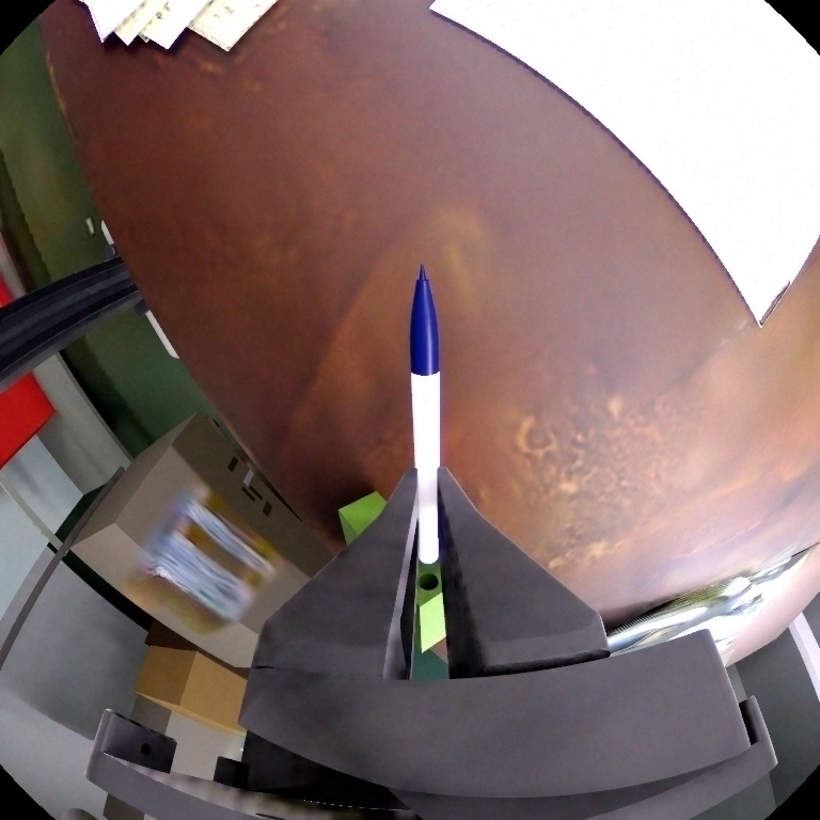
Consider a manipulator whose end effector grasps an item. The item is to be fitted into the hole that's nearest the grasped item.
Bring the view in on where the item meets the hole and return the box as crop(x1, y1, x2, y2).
crop(360, 500, 480, 620)
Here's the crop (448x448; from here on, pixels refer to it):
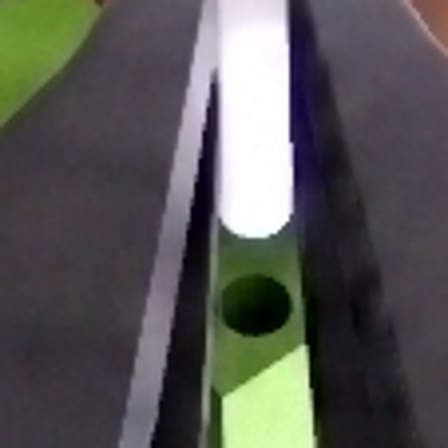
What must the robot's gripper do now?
Shift the item 3.1 mm to the near side. Then push it straight in.
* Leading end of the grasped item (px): [254, 208]
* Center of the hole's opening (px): [255, 305]
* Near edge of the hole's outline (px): [255, 336]
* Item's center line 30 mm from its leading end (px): [252, 13]
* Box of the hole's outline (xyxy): [217, 274, 292, 336]
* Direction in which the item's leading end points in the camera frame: [0.04, 0.86, 0.51]
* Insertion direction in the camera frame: [0.04, 0.85, 0.53]
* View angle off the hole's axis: 32 deg
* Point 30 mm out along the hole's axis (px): [253, 145]
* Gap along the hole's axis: 15.0 mm
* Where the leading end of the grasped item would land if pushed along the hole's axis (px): [255, 282]
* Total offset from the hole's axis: 3.1 mm
